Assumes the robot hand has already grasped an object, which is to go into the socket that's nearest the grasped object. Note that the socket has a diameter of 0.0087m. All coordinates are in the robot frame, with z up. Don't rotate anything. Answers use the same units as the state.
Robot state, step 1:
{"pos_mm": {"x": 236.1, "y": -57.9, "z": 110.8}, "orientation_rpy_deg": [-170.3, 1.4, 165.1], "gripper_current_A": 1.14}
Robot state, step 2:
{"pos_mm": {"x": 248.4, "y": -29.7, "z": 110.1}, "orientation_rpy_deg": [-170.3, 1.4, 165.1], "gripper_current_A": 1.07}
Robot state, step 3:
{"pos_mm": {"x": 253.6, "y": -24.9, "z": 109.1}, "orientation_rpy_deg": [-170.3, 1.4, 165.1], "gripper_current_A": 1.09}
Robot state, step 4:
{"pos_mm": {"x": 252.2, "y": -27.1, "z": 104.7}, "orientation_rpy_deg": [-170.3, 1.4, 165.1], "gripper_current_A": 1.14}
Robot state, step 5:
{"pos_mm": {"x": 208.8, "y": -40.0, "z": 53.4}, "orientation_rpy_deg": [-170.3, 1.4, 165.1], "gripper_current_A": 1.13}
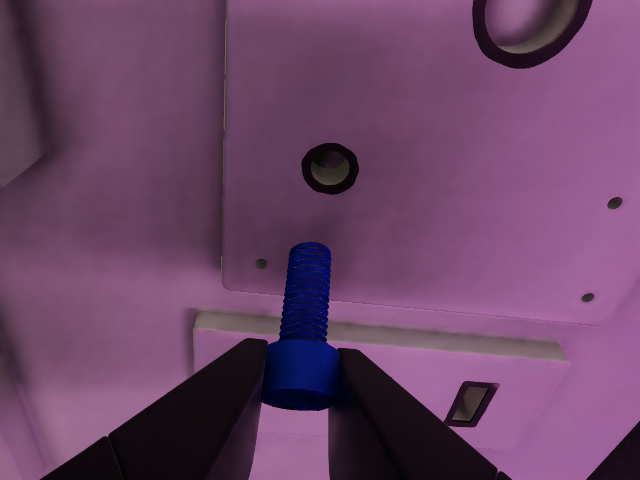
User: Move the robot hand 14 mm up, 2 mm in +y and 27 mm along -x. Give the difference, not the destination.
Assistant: {"x": -27.0, "y": 2.0, "z": 14.0}
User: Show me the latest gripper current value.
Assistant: 1.13 A
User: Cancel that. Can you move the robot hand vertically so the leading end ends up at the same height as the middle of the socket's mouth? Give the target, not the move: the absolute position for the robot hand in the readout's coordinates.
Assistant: {"x": 208.8, "y": -40.0, "z": 32.3}
